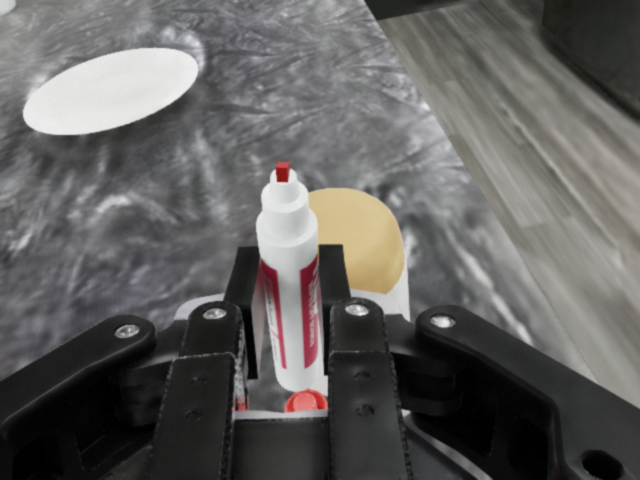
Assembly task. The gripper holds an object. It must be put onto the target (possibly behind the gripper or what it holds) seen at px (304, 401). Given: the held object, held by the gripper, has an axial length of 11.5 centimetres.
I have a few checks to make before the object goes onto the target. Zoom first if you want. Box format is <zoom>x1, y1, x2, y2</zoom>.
<zoom>250, 290, 370, 410</zoom>
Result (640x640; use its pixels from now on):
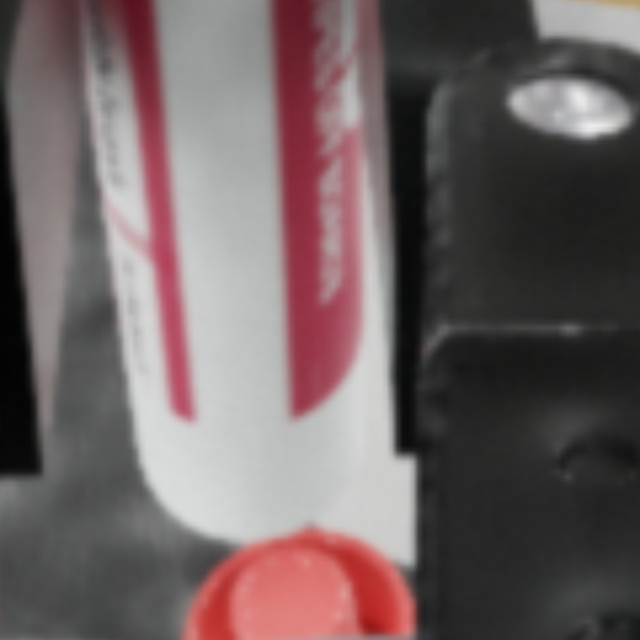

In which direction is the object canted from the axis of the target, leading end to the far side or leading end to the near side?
Far side

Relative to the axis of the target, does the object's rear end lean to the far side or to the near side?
Near side
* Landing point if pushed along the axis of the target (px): (286, 563)

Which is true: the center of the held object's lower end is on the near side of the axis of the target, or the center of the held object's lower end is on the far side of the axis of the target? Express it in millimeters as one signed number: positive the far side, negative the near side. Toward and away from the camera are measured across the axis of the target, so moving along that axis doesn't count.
3

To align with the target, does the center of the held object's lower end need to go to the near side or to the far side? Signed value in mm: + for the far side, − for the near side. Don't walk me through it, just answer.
-3
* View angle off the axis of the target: 33.2°

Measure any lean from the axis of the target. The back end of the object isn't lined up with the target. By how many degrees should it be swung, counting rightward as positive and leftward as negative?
-5.3°

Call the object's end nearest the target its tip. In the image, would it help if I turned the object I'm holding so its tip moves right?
Yes
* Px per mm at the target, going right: 12.8
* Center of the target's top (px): (288, 597)
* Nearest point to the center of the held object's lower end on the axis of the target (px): (253, 473)
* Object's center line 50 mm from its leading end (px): (226, 84)
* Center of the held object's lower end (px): (250, 439)
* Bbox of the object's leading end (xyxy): [138, 338, 362, 546]
